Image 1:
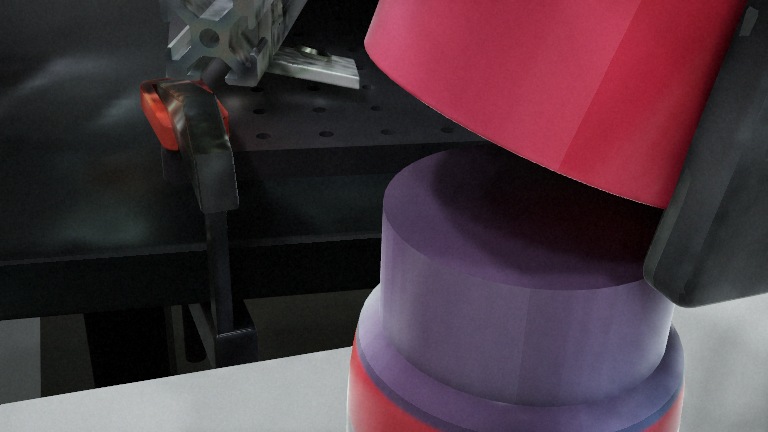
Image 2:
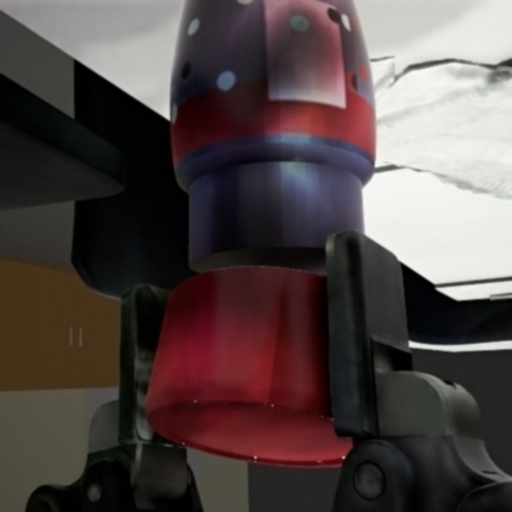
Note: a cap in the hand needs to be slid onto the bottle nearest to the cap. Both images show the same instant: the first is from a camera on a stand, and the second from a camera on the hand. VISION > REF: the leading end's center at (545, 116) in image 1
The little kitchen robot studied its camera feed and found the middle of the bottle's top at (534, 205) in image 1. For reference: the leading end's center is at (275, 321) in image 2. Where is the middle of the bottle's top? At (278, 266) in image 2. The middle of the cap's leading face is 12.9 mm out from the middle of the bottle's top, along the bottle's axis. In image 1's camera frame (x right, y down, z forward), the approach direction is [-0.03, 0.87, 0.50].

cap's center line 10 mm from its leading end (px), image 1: (578, 46)
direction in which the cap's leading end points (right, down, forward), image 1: [-0.36, 0.86, 0.36]
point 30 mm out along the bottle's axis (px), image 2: (283, 396)
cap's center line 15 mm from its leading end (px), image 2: (267, 383)
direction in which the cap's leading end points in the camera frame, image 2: [0.13, -0.86, 0.50]
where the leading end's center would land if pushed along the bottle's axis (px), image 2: (273, 266)
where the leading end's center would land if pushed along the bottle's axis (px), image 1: (534, 201)
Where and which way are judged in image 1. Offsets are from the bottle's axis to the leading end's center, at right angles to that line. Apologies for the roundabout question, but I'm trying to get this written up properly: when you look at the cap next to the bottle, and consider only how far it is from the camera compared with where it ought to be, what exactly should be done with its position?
Move it closer to the camera
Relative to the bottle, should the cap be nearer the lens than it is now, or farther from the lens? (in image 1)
Nearer
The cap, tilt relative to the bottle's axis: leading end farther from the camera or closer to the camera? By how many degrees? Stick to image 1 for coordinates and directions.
11° closer
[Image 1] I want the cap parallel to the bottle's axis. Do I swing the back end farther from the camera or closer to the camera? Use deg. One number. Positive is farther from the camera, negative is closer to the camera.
-11
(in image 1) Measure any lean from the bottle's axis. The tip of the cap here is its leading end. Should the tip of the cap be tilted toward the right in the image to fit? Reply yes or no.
yes
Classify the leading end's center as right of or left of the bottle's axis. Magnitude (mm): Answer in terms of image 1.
0 mm
